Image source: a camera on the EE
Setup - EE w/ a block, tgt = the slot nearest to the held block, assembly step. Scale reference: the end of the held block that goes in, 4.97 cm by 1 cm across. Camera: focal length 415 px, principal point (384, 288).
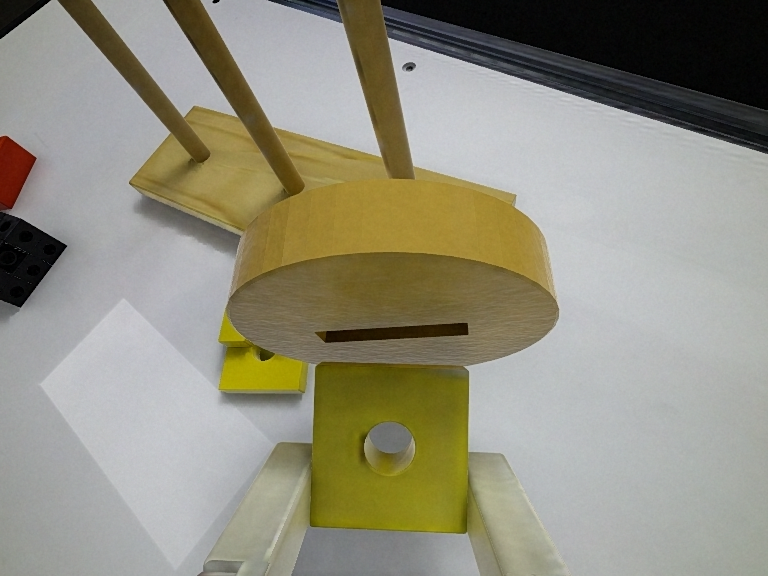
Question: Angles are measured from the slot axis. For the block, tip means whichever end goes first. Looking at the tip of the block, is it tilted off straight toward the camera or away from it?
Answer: Toward
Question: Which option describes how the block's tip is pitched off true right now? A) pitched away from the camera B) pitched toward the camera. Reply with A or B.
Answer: B
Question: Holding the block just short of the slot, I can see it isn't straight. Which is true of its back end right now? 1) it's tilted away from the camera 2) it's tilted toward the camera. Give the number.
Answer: 1
